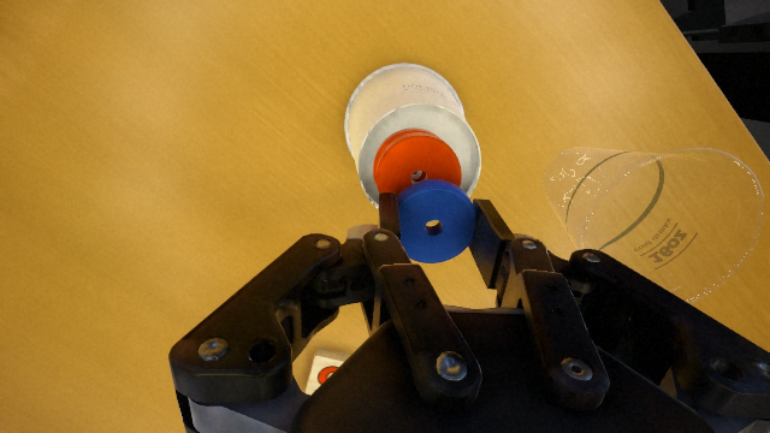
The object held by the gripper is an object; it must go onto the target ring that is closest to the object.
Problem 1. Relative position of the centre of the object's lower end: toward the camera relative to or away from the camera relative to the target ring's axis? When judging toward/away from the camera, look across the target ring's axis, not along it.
away
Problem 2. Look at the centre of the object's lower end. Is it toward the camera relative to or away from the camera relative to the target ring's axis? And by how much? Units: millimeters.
17.5 mm away
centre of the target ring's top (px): [419, 179]
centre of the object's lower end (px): [430, 217]
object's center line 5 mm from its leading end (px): [432, 222]
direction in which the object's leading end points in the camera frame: [-0.03, -0.45, 0.89]
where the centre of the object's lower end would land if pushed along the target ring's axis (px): [429, 214]
